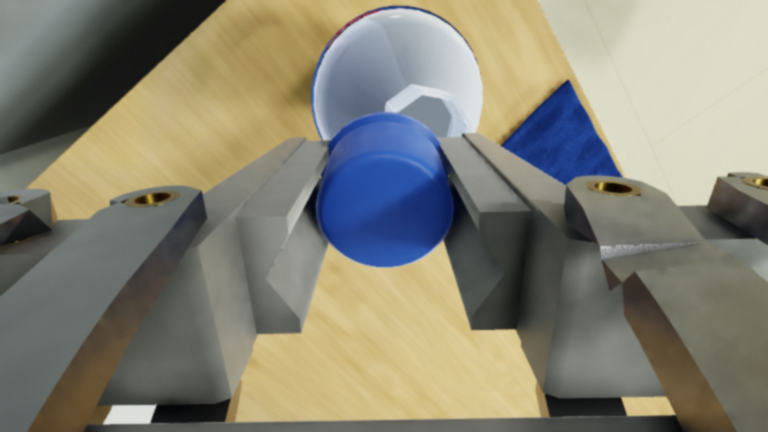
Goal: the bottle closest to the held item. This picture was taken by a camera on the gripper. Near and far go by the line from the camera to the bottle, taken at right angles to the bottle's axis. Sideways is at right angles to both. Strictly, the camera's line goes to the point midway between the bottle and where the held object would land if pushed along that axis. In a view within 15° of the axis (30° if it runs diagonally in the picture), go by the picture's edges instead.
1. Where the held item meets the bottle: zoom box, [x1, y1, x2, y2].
[180, 30, 530, 380]
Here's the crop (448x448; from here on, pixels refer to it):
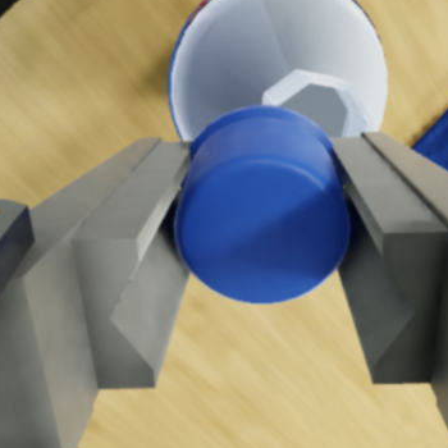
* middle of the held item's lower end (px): [262, 184]
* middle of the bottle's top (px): [317, 133]
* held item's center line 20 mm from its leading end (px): [262, 232]
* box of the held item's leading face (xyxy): [181, 105, 341, 251]
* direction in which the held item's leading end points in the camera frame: [0.00, -0.52, 0.85]
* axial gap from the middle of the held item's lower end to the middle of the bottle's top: 22.4 mm
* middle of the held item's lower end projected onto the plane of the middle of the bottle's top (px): [253, 157]

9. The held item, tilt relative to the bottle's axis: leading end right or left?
right

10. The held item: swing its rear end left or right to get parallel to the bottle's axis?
right

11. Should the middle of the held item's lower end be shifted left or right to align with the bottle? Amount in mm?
right, 16.8 mm

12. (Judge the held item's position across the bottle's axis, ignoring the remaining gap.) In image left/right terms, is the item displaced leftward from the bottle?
Yes

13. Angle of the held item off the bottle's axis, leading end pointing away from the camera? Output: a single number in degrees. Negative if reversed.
-4

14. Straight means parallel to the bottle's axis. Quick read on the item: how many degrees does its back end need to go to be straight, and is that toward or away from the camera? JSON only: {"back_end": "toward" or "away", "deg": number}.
{"back_end": "toward", "deg": 4}
